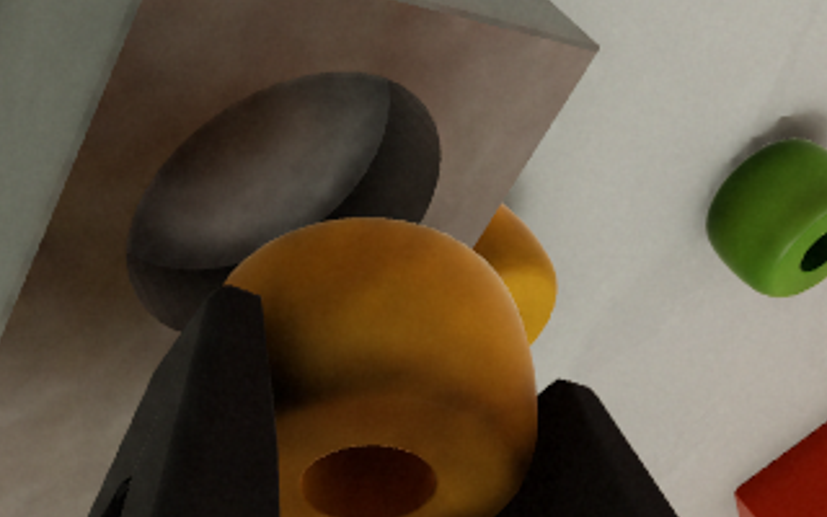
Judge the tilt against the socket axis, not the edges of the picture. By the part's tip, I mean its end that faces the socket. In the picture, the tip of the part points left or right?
right

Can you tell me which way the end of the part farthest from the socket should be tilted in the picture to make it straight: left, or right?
Right

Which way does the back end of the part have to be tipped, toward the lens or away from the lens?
Away from the lens
